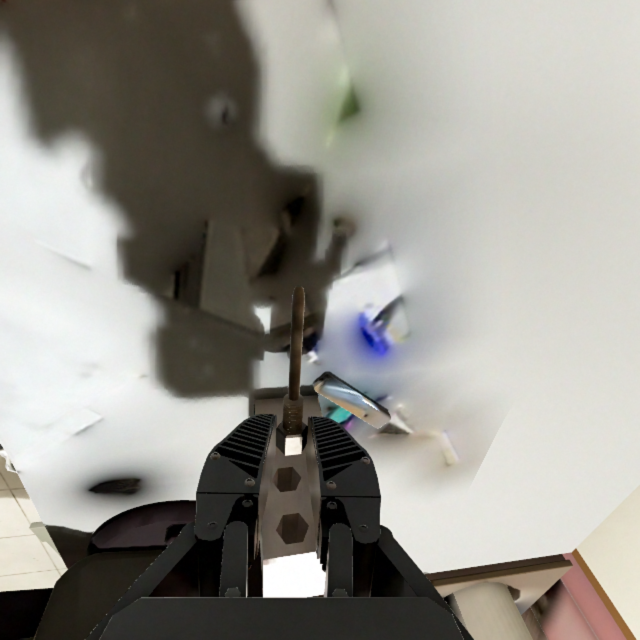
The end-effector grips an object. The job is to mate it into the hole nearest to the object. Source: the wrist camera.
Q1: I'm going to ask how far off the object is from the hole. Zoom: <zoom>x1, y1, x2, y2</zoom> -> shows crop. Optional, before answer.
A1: <zoom>180, 320, 400, 540</zoom>
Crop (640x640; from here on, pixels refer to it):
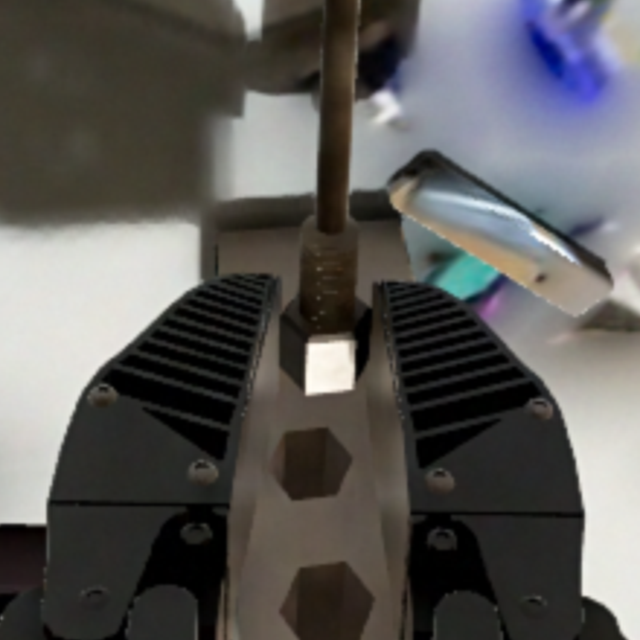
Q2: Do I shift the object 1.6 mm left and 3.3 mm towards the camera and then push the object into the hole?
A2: Not yet. That move goes the wrong way. Swing the object's tail end 9° towards the camera, pivoting on its leading end. Move the object 1.6 mm left and 3.3 mm away from the camera. Then slide it straight in.
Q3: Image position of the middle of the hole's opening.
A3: (310, 462)
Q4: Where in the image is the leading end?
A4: (323, 366)
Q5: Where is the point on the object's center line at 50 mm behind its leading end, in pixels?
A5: (335, 127)
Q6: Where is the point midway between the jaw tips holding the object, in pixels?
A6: (325, 329)
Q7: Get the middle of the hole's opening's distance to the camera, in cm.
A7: 24.1 cm
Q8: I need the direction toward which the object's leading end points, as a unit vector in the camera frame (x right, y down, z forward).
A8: [-0.07, 0.90, 0.44]
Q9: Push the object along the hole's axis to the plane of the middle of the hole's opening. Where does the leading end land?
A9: (317, 478)
